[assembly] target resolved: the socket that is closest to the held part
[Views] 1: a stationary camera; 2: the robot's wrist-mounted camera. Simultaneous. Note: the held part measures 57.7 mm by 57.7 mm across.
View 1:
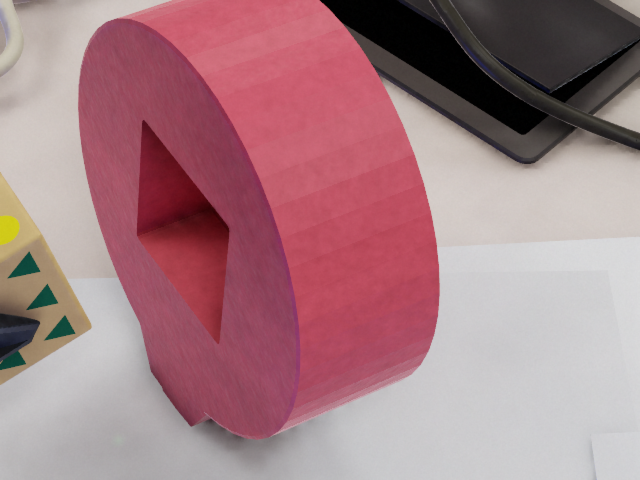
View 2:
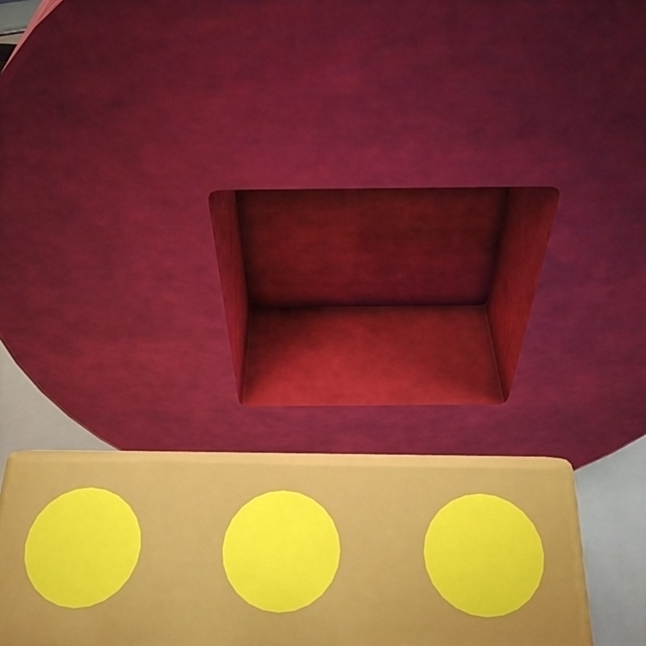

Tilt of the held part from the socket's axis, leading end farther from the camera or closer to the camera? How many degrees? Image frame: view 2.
Closer, 20 degrees
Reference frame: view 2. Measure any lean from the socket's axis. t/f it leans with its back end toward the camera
false
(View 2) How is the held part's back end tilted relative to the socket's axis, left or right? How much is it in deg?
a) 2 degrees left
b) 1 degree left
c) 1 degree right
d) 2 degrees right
a
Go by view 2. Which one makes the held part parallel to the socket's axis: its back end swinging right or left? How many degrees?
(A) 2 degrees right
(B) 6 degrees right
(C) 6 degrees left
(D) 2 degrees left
A
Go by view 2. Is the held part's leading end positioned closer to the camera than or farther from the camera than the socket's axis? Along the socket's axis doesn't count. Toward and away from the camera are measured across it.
Closer
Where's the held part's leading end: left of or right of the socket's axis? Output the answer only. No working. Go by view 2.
Left
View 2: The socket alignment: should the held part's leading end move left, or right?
Right
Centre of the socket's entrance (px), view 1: [180, 232]
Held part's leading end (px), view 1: [31, 225]
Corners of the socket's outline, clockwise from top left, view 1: [142, 117], [229, 228], [219, 346], [136, 236]
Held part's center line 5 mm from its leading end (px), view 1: [18, 233]
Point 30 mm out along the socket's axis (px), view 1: [103, 261]
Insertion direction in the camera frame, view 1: [0.84, -0.33, 0.42]
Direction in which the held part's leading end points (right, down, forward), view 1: [0.84, -0.52, 0.14]
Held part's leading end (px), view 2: [302, 504]
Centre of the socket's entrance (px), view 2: [377, 312]
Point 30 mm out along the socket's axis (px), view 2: [385, 441]
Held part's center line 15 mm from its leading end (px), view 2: [298, 624]
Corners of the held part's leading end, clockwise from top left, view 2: [3, 444], [576, 452], [484, 540], [142, 533]
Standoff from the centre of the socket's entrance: 50.5 mm
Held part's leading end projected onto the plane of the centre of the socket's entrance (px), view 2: [308, 253]
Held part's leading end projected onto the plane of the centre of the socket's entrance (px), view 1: [164, 177]
